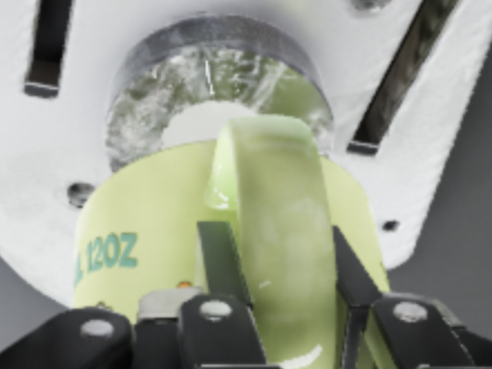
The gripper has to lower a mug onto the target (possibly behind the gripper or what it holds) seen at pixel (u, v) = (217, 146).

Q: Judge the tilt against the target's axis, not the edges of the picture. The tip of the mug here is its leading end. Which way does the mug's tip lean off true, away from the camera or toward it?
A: Toward
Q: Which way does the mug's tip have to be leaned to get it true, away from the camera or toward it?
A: Away
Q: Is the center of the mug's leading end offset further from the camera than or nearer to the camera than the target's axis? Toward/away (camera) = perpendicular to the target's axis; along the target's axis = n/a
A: further
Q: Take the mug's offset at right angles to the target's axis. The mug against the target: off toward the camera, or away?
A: away
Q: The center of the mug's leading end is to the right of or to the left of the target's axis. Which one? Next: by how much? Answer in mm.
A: left, 0.5 mm
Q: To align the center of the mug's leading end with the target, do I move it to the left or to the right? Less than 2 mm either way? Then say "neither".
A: neither
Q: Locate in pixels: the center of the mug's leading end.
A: [222, 236]
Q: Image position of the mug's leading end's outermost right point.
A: [372, 225]
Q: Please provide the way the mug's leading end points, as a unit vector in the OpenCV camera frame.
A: [0.01, -0.78, 0.63]
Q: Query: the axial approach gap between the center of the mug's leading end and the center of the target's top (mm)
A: 31.0 mm
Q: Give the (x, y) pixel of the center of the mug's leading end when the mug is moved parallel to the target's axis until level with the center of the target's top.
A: [217, 167]
